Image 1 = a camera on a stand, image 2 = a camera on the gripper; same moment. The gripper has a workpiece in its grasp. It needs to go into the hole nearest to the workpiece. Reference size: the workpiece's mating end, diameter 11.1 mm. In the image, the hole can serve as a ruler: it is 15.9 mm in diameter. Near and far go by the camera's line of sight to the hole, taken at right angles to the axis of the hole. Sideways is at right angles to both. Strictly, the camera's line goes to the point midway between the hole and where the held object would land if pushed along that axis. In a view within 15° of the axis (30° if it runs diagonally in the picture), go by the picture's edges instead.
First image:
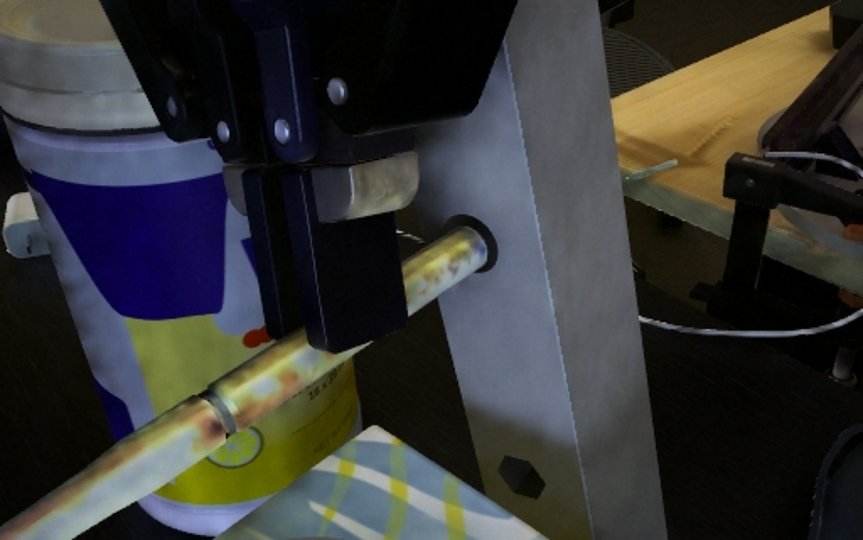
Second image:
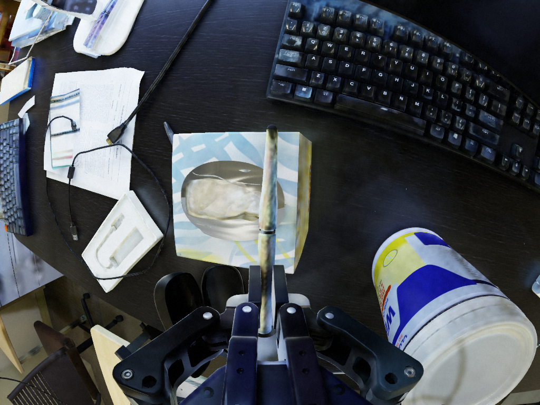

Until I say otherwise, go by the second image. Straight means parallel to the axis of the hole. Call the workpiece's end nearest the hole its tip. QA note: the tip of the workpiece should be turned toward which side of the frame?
Right
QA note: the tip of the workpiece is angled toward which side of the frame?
Left
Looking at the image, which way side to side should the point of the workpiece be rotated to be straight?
Right
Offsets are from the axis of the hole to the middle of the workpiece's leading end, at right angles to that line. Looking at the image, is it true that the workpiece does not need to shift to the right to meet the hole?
No
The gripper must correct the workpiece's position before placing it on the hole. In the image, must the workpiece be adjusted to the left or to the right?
To the right
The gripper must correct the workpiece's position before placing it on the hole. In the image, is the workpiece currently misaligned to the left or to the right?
To the left
